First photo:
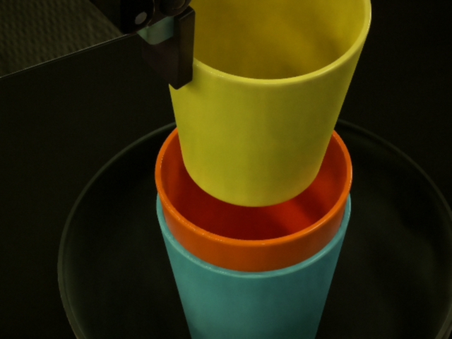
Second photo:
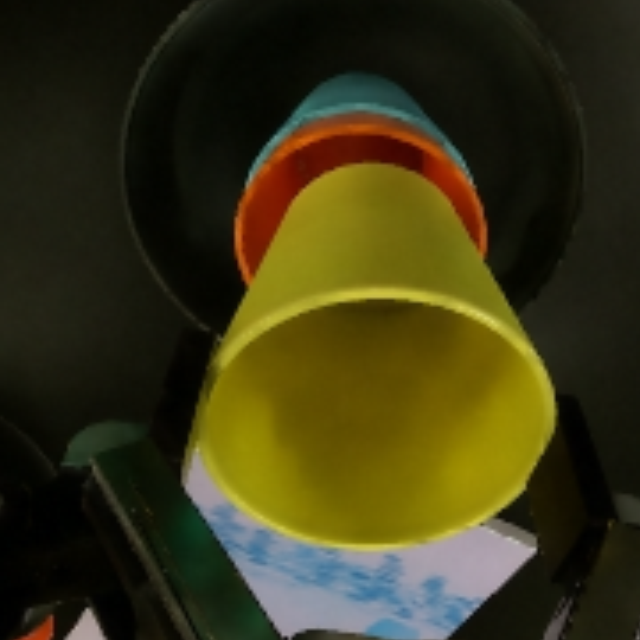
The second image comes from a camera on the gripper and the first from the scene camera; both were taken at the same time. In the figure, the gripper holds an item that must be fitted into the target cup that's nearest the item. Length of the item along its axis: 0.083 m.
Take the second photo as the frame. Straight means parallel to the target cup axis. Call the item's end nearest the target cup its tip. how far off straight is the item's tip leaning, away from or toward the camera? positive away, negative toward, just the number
-3.6°

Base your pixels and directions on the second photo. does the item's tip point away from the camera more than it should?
no

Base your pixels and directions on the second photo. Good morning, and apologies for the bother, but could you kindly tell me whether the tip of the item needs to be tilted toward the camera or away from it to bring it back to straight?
Away

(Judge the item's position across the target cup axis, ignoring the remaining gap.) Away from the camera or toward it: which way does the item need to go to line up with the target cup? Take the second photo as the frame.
away

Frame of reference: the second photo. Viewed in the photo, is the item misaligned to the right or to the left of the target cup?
Right

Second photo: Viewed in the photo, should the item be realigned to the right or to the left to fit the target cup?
Left
